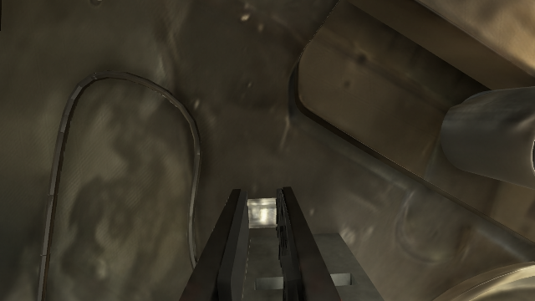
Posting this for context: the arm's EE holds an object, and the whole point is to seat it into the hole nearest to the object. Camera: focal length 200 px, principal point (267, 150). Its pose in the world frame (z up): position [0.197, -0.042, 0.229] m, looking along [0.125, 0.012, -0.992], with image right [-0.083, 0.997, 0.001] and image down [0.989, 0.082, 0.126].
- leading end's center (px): (263, 225)
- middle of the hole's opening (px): (273, 283)
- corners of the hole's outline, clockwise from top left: (254, 278), (291, 276), (293, 288), (254, 290)
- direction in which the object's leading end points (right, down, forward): [0.04, 0.97, 0.24]
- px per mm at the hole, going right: 2.0
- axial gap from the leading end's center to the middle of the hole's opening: 30.3 mm
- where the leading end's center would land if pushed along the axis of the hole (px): (266, 284)
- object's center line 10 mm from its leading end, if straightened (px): (262, 205)
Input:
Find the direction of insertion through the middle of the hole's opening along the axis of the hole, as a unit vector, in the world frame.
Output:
[0.99, 0.14, 0.00]
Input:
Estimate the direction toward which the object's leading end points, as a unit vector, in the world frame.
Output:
[0.99, 0.12, -0.12]
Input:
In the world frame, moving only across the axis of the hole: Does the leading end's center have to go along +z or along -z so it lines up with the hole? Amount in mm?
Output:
-z, 0.5 mm
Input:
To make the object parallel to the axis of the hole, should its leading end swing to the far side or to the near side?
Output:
near side
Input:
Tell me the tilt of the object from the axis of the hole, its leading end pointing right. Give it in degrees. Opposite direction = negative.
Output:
-1
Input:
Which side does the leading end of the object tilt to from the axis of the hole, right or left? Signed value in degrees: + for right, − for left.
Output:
-1
